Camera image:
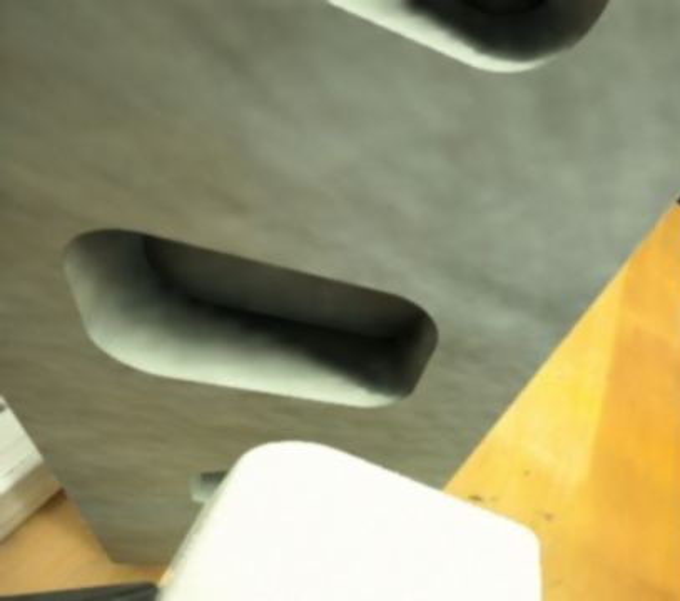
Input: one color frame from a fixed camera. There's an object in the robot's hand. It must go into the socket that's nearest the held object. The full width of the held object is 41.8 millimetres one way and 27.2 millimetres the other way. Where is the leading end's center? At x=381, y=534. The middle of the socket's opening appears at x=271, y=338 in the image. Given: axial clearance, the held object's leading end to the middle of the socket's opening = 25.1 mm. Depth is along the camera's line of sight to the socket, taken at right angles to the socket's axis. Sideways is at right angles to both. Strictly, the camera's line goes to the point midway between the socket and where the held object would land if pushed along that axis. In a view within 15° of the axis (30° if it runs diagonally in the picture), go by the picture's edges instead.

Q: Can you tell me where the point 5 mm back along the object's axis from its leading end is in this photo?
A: x=372, y=573
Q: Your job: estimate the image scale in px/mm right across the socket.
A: 7.5
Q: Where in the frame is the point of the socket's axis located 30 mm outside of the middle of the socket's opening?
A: x=181, y=560
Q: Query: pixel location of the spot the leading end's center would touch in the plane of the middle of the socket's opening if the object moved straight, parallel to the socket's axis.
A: x=404, y=377
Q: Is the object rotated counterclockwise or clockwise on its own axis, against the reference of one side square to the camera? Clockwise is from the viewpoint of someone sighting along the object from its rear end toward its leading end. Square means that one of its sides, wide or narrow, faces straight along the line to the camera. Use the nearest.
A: Clockwise
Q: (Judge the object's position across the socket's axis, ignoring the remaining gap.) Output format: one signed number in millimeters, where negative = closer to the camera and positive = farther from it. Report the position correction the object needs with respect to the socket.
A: -4.0
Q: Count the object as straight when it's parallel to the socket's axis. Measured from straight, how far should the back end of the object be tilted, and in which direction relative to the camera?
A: 10.0°, away from the camera
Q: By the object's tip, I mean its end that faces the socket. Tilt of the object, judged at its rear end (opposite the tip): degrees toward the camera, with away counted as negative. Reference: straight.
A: 10.0°
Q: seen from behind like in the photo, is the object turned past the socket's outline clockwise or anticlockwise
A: clockwise
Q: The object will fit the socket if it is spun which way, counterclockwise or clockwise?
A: counterclockwise
